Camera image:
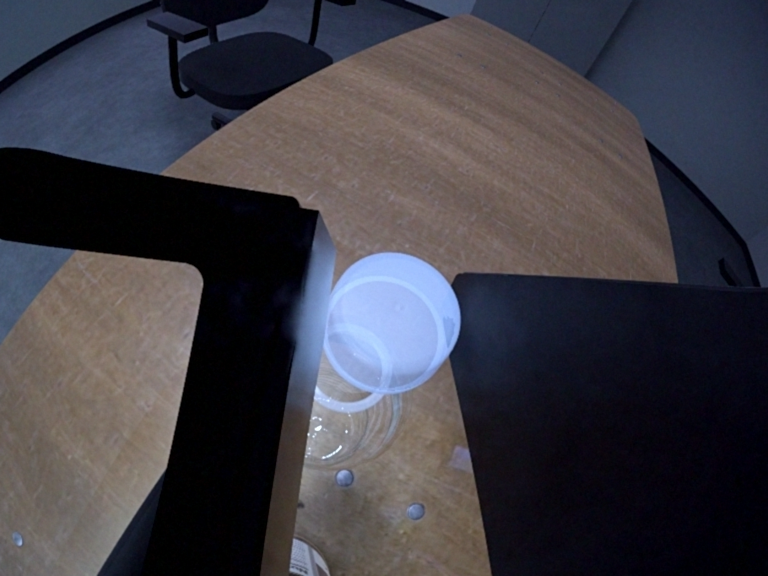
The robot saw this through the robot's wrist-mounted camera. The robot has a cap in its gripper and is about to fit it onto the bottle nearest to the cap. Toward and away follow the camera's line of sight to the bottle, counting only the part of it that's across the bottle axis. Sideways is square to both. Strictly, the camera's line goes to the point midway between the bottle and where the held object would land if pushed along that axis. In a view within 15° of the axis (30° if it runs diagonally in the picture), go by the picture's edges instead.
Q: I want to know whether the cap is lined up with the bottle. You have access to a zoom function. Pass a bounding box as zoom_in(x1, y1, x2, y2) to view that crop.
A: zoom_in(270, 210, 490, 430)
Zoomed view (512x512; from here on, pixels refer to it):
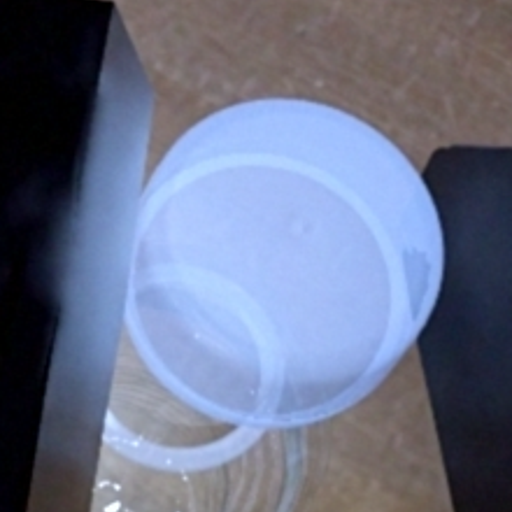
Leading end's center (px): (266, 283)
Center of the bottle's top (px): (179, 362)
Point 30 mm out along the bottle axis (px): (223, 278)
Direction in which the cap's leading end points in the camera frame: [-0.21, 0.43, 0.88]
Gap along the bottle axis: 35.0 mm
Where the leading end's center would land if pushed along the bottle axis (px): (202, 380)
